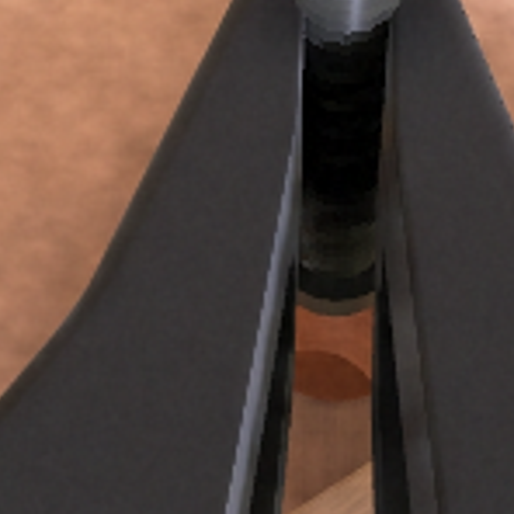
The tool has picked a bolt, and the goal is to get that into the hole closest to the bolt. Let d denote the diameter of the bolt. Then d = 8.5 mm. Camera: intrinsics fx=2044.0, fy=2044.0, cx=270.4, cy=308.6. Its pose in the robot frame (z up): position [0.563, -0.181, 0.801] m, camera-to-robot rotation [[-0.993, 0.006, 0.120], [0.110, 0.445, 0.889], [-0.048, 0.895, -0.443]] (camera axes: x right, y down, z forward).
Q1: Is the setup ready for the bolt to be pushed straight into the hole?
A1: No. Tilt the bolt's tail end 5° right, pivoting on its leading end. Shift the bolt 0.8 mm right and 3.5 mm toward the camera. Then push it straight in.

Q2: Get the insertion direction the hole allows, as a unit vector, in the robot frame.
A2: [0.19, 0.98, 0.00]

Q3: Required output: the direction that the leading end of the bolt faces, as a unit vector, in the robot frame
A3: [0.10, 0.99, -0.01]

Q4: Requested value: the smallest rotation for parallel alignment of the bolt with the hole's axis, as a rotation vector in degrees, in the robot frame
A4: [1, 0, -5]

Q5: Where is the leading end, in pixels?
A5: [335, 270]

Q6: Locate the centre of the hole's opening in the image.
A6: [333, 331]

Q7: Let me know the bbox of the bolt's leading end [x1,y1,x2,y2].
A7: [273, 215, 398, 326]

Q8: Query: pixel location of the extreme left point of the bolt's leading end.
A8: [274, 257]

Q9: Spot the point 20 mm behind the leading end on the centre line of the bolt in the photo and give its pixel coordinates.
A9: [342, 118]

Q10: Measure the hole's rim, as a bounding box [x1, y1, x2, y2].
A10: [257, 263, 409, 401]

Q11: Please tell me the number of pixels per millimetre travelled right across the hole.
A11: 14.7

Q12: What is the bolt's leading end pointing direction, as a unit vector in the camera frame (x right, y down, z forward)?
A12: [0.01, 0.43, 0.90]

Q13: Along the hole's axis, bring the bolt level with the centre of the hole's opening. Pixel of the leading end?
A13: [332, 284]

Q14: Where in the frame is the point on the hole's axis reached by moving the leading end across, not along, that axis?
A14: [336, 317]

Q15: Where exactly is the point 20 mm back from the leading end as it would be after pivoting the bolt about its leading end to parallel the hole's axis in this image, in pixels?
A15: [371, 116]

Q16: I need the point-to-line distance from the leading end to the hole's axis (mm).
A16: 3.6

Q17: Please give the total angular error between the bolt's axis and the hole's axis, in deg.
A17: 5
